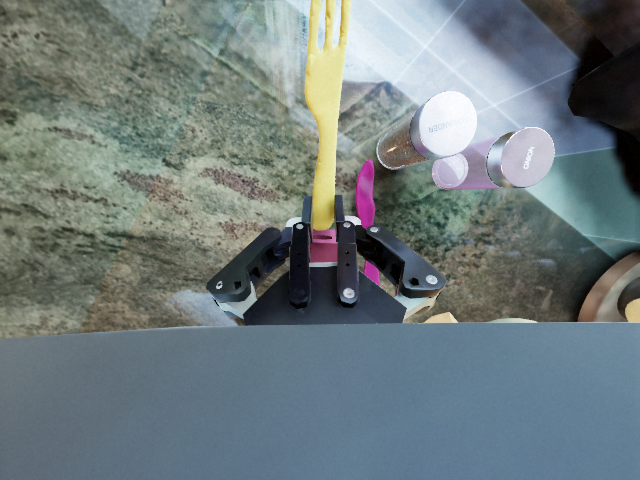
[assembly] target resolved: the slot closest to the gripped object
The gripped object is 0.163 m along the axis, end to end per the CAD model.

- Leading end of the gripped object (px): (321, 230)
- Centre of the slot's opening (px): (319, 237)
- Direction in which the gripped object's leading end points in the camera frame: [-0.02, 0.71, 0.71]
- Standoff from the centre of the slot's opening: 2.6 mm
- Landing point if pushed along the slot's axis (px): (320, 232)

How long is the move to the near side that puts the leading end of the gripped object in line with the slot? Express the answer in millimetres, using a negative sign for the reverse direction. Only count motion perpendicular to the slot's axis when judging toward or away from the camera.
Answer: 7.6

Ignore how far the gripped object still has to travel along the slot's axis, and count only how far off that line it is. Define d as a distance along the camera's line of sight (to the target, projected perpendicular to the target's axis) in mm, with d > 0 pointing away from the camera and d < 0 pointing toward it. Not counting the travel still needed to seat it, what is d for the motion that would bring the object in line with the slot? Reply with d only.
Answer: -7.6

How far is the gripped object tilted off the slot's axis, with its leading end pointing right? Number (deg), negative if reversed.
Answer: 7

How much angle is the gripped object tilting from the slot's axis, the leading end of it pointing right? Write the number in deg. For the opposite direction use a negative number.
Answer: 7

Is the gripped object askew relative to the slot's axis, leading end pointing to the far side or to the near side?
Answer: Far side

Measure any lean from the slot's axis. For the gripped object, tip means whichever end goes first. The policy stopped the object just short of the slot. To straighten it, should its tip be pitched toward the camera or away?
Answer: Its tip should be pitched toward the camera.
